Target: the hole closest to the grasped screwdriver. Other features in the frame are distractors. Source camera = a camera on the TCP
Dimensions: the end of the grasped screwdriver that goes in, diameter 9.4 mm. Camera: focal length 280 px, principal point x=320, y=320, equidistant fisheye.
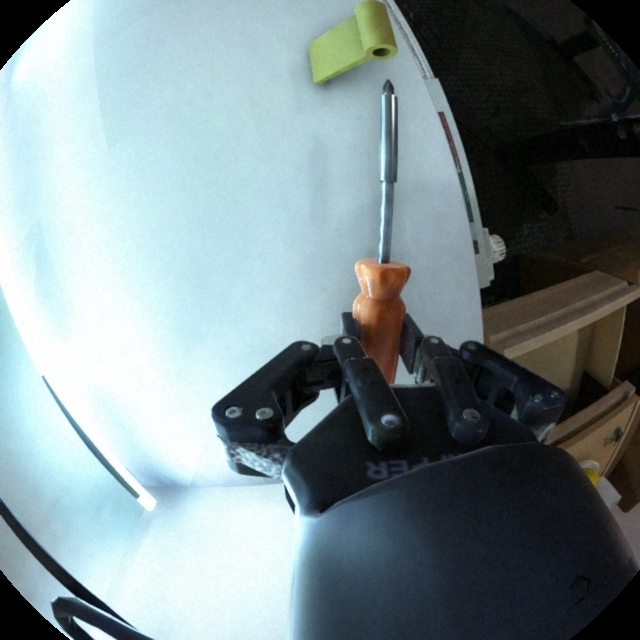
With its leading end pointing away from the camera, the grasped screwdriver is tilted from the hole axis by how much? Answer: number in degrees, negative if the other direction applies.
0
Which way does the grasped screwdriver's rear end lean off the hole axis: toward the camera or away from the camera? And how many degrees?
0°
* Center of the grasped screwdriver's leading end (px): x=388, y=79
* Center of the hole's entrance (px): x=381, y=52
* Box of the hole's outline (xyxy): [372, 47, 390, 56]
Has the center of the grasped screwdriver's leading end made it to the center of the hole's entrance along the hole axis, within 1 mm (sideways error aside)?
No
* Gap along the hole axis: 19 mm
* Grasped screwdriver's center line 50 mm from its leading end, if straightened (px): x=401, y=165
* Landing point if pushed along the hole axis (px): x=382, y=51
